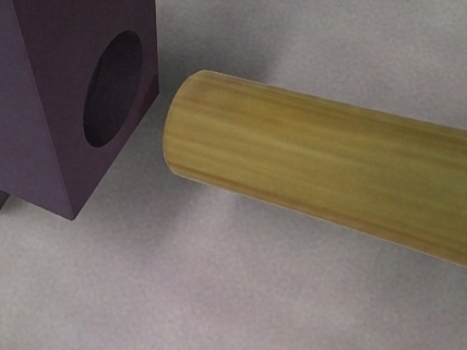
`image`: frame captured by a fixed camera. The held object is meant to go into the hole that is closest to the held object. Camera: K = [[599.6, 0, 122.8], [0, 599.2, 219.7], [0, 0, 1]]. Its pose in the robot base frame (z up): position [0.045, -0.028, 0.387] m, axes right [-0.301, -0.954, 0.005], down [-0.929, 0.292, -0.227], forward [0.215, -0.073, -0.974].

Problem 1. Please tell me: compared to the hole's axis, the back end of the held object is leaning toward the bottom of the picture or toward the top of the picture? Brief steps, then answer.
Leading end at [188, 122]
50 mm back along its center line: [392, 178]
If it were straight, that would be at [389, 193]
The difference has a component of 14.6 px toward the top of the picture
At about 4.67 px/mm, that's 14.6 / 4.67 = 3.1 mm
Its back end leans asin(3.1 / 50) = 4° that way, so its leading end points toward the bottom of the picture
Answer: Up

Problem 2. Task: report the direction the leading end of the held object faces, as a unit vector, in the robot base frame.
[0.65, 0.63, -0.43]

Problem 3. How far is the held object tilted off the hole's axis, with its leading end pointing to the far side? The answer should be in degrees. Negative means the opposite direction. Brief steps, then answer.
If it were straight, the held object would be seen about 74° from end-on
It's seen about 62° from end-on
Its back end leans 74 - 62 = 12° to the near side, so its leading end points to the far side
Answer: 12

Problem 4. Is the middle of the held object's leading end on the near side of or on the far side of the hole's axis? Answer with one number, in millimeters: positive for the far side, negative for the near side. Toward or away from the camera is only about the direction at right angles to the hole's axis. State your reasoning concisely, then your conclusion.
Leading end at [188, 122], hole at [114, 90]
Gap along the axis ≈ 15.8 mm
Pushed straight in, it lands at [134, 103]
Its miss has a component of 22.5 px to the far side
Scale that way ≈ 1.52 px/mm
Offset = 22.5 / 1.52 = 14.8 mm
Answer: 14.8

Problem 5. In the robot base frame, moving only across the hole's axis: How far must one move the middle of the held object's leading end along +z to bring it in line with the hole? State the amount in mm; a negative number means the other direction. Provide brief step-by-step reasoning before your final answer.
Move toward the bottom of the picture ≈ -1.3 mm, along [-0.72, 0.57, -0.40]
Move to the far side ≈ -14.8 mm, along [0.15, -0.43, -0.89]
z: -1.3 × -0.4 + -14.8 × -0.89 = 13.7 mm
Answer: 13.7

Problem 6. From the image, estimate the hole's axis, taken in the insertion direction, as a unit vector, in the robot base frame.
[0.68, 0.70, -0.22]

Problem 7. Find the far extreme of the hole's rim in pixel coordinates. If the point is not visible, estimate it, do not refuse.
[135, 98]

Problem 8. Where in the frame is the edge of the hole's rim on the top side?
[134, 31]

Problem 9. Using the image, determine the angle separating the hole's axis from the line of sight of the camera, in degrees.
67°

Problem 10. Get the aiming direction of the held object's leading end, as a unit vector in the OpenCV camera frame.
[-0.80, -0.32, 0.51]
